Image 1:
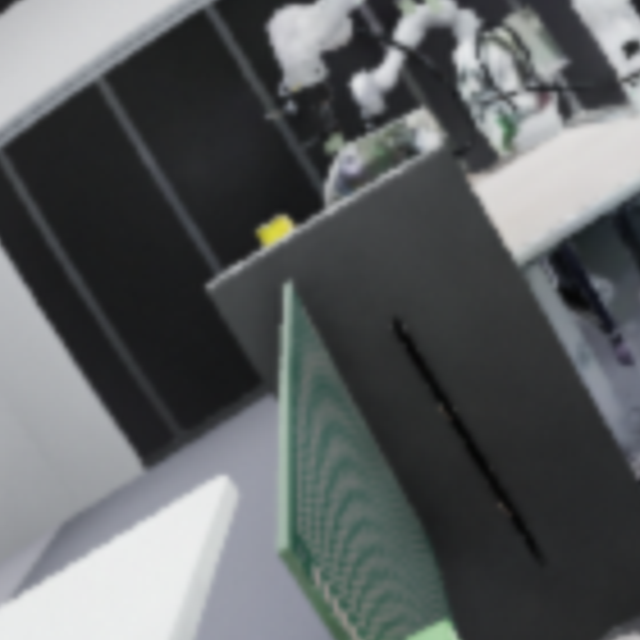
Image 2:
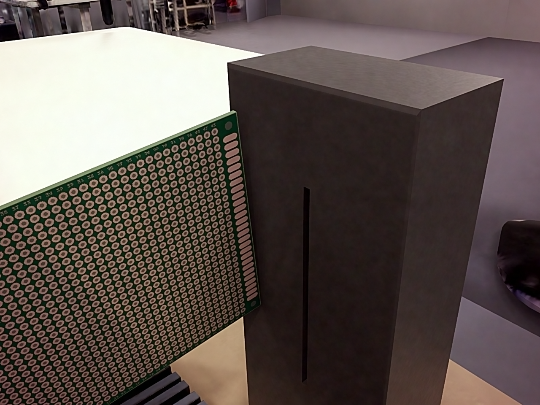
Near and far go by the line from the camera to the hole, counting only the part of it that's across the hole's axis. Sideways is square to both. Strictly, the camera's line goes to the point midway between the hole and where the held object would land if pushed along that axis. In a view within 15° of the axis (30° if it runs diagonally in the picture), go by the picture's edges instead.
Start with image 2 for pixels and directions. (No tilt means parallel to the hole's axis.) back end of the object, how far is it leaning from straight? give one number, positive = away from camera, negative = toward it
+8°

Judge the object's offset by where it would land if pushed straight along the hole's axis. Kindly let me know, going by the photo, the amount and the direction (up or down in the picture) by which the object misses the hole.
Up, 30.8 mm

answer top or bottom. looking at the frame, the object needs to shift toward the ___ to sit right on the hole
bottom

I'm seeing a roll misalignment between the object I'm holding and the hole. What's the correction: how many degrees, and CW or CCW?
5° CCW

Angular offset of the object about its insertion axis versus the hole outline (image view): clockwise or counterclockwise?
clockwise

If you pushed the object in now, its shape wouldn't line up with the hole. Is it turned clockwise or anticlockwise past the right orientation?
It's turned clockwise past it.

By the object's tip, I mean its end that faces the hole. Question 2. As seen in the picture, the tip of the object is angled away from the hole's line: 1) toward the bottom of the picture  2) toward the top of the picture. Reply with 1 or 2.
2

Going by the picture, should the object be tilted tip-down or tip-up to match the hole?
tip-down
